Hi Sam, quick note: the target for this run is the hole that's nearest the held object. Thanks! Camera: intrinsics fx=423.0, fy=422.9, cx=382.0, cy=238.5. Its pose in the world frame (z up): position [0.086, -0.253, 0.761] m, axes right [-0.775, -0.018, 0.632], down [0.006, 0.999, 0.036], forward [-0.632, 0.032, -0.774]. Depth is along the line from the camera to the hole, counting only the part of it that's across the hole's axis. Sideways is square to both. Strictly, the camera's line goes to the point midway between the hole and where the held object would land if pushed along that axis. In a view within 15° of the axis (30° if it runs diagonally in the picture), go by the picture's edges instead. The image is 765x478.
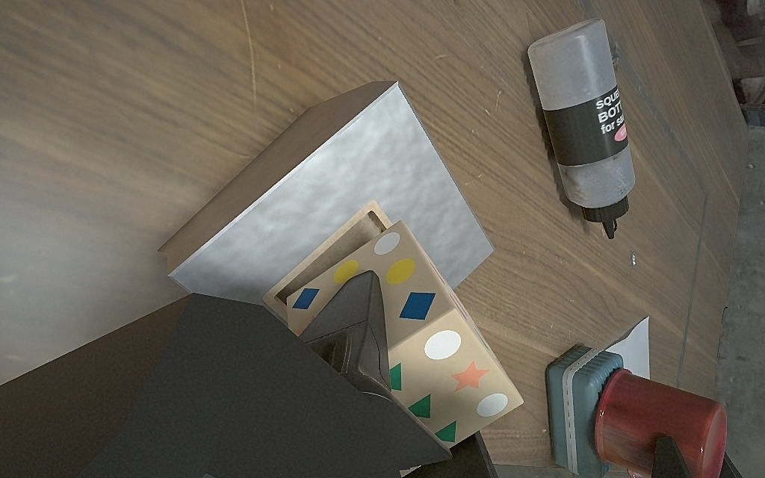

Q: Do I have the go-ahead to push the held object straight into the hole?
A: Not yet. Tilt the held object's back end 15.5 degrees to the right, pivoting on its leading end. Move the held object 4.1 mm to the left and 4.3 mm further from the camera. Then guide it straight in.
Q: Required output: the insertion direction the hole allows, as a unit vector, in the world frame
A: [-0.20, -0.27, -0.94]
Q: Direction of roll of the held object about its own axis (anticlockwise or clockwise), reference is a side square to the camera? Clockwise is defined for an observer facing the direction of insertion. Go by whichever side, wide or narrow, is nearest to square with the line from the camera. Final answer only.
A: Anticlockwise
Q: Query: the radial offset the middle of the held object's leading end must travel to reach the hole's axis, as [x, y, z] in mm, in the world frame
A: [-0.6, 5.7, -1.5]
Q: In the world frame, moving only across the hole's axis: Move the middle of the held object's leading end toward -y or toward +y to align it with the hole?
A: +y
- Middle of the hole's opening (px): [359, 292]
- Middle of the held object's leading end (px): [379, 300]
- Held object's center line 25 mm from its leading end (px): [394, 340]
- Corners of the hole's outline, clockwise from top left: [272, 297], [371, 209], [431, 289], [348, 368]
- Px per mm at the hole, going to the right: 2.1
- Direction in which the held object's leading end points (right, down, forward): [-0.23, -0.48, 0.84]
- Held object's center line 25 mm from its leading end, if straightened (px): [407, 328]
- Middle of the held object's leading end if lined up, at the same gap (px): [378, 312]
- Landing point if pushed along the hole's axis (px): [360, 281]
